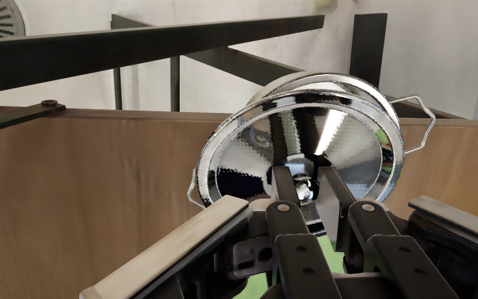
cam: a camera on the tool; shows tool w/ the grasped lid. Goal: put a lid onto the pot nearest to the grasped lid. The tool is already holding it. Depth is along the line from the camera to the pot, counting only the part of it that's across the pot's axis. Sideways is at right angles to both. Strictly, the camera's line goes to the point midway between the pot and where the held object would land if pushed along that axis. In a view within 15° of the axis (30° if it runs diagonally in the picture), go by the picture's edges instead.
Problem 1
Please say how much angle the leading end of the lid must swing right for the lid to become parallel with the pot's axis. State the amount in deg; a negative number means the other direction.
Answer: -14

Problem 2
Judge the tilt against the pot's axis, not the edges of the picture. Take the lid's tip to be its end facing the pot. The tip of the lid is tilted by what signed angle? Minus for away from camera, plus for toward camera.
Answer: +11°

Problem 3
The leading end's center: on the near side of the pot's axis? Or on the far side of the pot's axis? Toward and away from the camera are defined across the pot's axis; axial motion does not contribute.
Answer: Near side

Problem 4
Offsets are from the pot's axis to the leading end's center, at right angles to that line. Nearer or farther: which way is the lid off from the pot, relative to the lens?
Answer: Nearer
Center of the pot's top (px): [317, 162]
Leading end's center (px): [298, 174]
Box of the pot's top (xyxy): [228, 73, 403, 236]
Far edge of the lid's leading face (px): [334, 218]
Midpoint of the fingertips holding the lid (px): [301, 185]
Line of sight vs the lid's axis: 46 deg
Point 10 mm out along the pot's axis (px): [324, 170]
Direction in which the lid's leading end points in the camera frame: [-0.05, -0.65, 0.76]
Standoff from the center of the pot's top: 22.8 mm
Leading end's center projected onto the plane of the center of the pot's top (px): [285, 154]
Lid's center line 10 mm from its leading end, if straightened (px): [304, 184]
